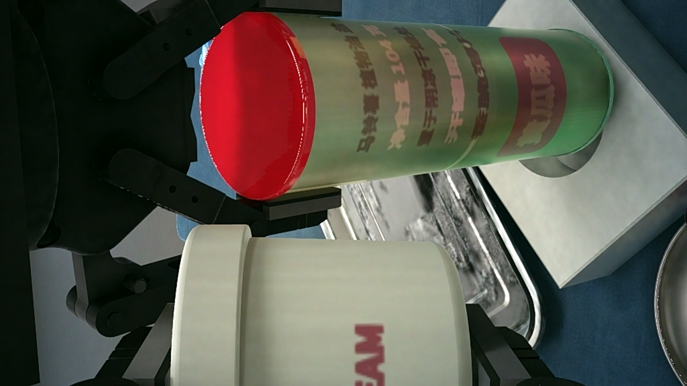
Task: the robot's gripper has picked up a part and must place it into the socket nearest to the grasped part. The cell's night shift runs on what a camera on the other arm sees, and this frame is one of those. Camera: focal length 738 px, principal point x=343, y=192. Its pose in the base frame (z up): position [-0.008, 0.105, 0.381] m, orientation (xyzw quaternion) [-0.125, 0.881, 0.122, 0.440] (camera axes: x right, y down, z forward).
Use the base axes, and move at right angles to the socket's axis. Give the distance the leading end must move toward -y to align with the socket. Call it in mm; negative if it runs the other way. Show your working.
Move toward the bottom of the picture ≈ 11.9 mm, along [-0.28, 0.96, 0.00]
Move away from the viewer ≈ 6.6 mm, along [0.96, 0.28, 0.00]
y: 11.9 × 0.96 + 6.6 × 0.28 = 13.3 mm
So: -13.3
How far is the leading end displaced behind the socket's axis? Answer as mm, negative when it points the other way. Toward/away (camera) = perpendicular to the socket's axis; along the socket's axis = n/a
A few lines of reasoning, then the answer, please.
Leading end at x=555, y=93, socket at x=550, y=115
Gap along the axis ≈ 3.8 mm
Pushed straight in, it lands at x=559, y=92
Its miss has a component of 9.9 px toward the viewer
Scale that way ≈ 1.5 px/mm
Offset = 9.9 / 1.5 = 6.6 mm
So: -6.6
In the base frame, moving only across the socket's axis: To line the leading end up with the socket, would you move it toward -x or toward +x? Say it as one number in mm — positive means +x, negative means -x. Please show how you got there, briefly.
Move toward the bottom of the picture ≈ 11.9 mm, along [-0.28, 0.96, 0.00]
Move away from the viewer ≈ 6.6 mm, along [0.96, 0.28, 0.00]
x: 11.9 × -0.28 + 6.6 × 0.96 = 3.0 mm
So: 3.0
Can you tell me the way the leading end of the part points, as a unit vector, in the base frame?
[0.09, 0.02, -1.00]
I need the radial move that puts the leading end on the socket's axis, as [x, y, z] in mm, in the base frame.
[3.0, 13.3, 0.0]
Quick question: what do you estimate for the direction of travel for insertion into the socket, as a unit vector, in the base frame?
[0.00, 0.00, -1.00]
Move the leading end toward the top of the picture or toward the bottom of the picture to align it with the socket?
Down
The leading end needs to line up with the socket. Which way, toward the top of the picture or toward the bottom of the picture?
Down
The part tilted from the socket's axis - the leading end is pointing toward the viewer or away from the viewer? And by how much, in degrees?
5° away
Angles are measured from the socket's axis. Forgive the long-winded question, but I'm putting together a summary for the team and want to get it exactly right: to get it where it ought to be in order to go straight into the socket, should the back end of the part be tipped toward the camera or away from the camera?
Away
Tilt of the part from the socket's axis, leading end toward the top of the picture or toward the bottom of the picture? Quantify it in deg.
0°
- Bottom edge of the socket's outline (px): x=551, y=177
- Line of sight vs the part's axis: 33°
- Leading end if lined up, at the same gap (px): x=545, y=115
